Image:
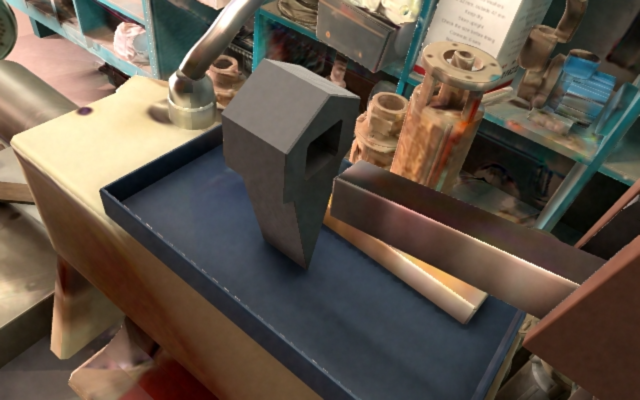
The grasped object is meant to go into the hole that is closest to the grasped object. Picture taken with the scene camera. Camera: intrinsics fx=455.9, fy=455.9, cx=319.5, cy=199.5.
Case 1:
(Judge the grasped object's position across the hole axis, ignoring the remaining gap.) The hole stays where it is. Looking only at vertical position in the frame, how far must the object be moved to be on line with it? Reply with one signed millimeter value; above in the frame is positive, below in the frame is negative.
+6.6 mm

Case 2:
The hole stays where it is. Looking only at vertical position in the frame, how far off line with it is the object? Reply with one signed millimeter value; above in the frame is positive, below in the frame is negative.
-6.6 mm

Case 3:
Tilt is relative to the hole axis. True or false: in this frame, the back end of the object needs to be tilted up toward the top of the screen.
False

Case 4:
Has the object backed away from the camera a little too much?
Yes

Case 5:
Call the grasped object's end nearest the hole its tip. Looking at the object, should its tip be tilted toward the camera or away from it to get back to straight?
toward

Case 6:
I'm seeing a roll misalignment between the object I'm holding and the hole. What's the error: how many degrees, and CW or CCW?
11° CW

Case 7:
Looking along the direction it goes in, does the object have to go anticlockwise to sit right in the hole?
Yes

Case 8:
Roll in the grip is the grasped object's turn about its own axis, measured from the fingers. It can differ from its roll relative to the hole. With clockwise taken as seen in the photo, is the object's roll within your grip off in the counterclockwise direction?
No

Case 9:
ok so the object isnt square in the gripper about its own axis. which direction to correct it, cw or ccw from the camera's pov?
ccw

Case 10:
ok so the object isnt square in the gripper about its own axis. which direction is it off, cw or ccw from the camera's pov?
cw
